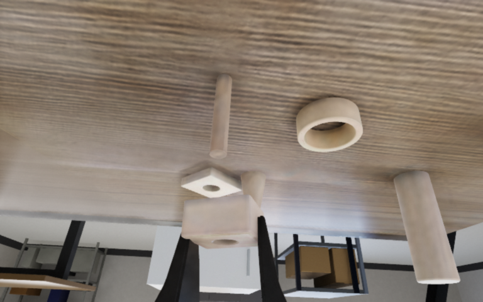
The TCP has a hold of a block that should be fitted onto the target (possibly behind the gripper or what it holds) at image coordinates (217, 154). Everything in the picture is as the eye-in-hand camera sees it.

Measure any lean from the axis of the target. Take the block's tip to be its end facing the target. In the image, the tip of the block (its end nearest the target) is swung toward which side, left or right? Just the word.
left

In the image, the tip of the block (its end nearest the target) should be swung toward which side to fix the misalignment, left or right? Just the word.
right

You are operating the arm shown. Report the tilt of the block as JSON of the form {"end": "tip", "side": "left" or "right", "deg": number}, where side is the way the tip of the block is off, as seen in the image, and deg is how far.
{"end": "tip", "side": "left", "deg": 2}

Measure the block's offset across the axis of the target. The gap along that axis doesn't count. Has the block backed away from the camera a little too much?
Yes

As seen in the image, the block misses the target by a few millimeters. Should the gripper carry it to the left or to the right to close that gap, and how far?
To the left, 5.9 mm

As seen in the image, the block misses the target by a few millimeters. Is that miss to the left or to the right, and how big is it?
To the right, 5.9 mm

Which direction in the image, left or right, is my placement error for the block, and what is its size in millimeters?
Right, 5.9 mm
